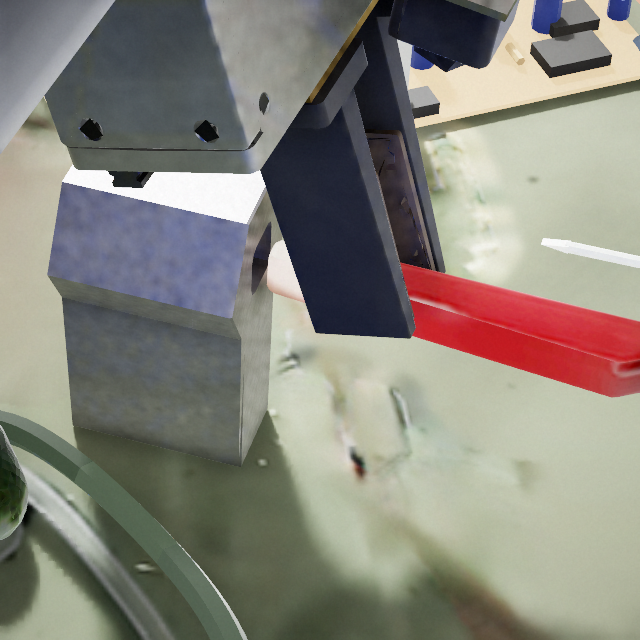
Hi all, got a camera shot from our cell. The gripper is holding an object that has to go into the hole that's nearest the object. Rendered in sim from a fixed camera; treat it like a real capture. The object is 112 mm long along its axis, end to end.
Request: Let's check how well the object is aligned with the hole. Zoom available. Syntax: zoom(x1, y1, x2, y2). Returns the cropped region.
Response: zoom(160, 110, 410, 360)
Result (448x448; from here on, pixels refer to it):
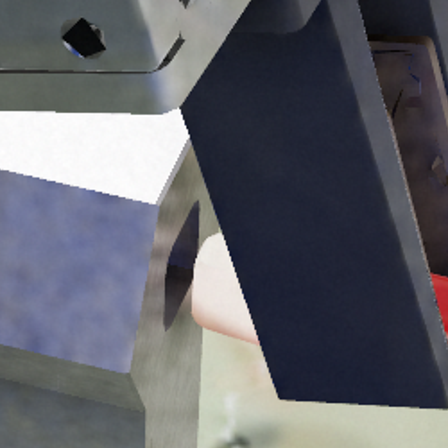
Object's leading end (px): (195, 275)
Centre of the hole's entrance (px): (181, 266)
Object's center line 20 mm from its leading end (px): (330, 310)
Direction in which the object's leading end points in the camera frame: [-0.95, -0.25, 0.18]
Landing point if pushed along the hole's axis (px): (193, 275)
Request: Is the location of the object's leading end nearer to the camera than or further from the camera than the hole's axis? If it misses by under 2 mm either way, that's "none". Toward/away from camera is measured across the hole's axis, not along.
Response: Further
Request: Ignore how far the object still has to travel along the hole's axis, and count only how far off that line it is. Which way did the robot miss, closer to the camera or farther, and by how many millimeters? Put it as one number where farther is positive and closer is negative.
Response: +9 mm
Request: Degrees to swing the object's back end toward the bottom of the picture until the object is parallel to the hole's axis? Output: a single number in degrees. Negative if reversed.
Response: -1
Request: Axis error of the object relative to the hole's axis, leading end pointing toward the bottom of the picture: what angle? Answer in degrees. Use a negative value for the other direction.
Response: -1
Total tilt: 1°
